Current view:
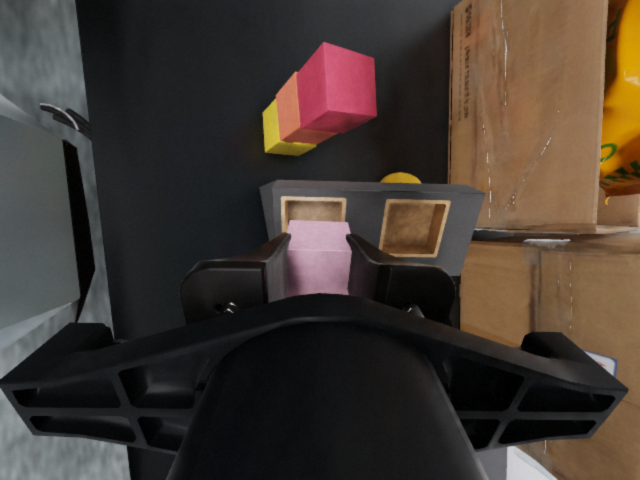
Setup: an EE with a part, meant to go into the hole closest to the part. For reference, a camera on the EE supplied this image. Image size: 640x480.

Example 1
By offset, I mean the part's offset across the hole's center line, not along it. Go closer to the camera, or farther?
Closer.

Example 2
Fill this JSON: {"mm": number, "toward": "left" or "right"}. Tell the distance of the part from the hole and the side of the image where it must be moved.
{"mm": 3.4, "toward": "left"}

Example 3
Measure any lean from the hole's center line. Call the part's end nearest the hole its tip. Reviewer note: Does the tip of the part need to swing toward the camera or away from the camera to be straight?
The tip needs to swing 4° away from the camera.
